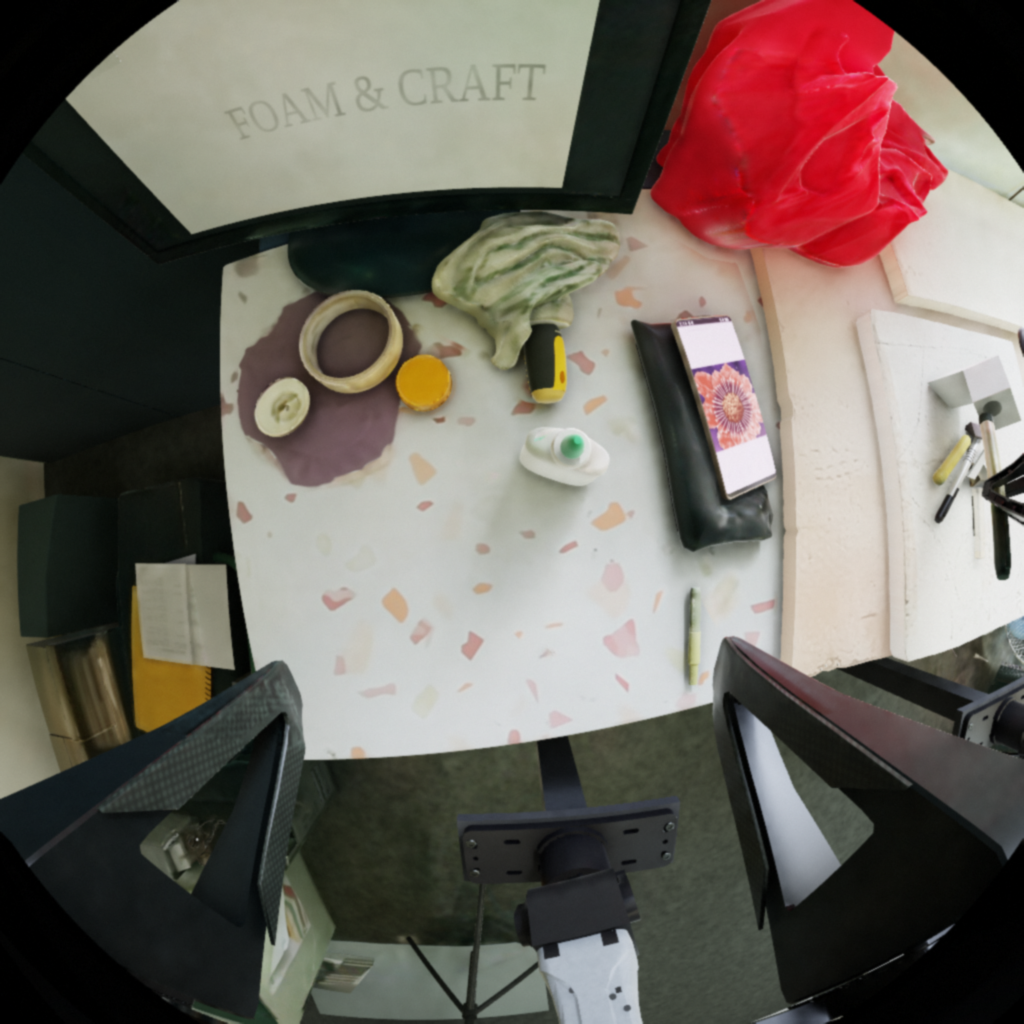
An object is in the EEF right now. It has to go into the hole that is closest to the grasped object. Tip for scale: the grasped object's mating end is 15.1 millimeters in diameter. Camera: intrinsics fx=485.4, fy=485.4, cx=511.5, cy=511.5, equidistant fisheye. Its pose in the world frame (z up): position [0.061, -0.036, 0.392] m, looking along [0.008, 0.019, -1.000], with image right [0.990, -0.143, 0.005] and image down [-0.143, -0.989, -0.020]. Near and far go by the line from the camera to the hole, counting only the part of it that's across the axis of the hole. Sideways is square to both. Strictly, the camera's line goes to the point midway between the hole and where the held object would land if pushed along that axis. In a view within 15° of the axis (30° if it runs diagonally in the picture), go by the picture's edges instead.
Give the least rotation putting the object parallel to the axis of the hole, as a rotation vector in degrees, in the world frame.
[-3, 2, 1]
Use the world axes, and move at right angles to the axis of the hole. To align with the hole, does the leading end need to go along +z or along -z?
+z
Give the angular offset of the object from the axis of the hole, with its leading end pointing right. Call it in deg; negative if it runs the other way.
4
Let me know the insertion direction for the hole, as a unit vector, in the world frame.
[0.47, 0.79, -0.39]
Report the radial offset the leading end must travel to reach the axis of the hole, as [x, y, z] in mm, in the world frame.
[3.9, 1.9, 8.6]
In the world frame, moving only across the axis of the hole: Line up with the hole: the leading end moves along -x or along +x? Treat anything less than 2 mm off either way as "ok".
+x
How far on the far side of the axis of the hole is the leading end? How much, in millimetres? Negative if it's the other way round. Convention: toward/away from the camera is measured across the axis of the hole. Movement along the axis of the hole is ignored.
1
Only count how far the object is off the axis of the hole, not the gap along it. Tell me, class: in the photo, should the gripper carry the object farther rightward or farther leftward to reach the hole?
It should carry it farther rightward.
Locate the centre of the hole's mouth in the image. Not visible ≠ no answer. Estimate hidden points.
(992, 408)
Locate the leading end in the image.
(985, 416)
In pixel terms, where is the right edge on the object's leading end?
(991, 414)
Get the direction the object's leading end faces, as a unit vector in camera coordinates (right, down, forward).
[0.38, -0.86, 0.35]
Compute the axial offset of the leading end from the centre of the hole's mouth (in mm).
4
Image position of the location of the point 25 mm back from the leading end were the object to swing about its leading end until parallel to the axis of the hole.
(990, 437)
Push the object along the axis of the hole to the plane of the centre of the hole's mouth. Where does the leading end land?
(984, 412)
